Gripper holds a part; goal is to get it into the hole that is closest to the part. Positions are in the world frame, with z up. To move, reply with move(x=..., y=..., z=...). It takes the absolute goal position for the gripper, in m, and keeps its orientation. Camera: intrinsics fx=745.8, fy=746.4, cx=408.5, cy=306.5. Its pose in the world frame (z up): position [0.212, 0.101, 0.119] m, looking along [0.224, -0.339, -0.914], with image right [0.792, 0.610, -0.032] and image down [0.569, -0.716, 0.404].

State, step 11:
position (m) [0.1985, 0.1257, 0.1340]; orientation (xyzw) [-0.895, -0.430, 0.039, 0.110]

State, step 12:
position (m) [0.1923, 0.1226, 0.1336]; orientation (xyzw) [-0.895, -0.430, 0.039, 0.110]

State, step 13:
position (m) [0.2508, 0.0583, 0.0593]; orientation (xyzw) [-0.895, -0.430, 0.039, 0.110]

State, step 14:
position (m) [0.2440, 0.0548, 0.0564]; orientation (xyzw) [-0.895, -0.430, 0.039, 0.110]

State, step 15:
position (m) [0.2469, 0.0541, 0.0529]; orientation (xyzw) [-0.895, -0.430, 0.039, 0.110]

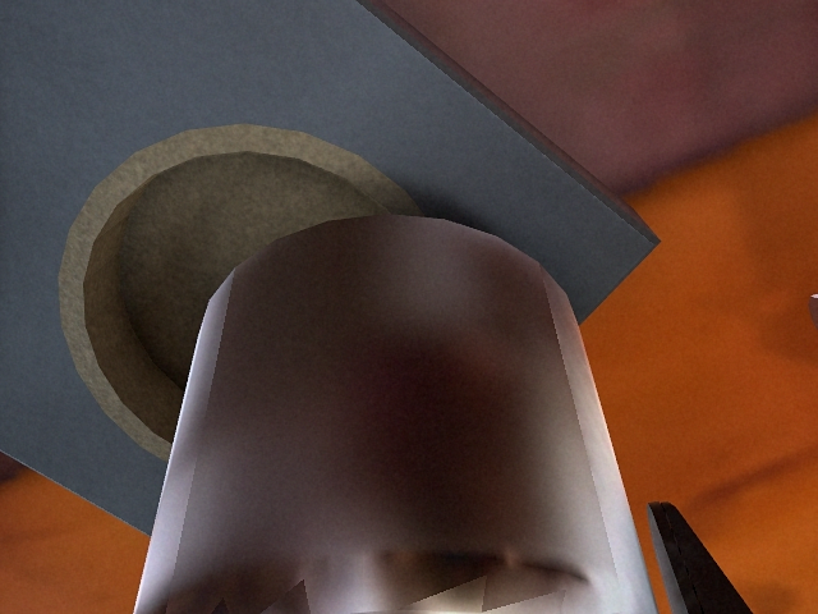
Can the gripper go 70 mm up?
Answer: move(x=0.2469, y=0.0541, z=0.1229)
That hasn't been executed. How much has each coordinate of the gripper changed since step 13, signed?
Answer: [-0.0039, -0.0042, -0.0064]
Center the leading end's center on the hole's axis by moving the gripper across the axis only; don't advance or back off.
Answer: move(x=0.2303, y=0.0426, z=0.0529)
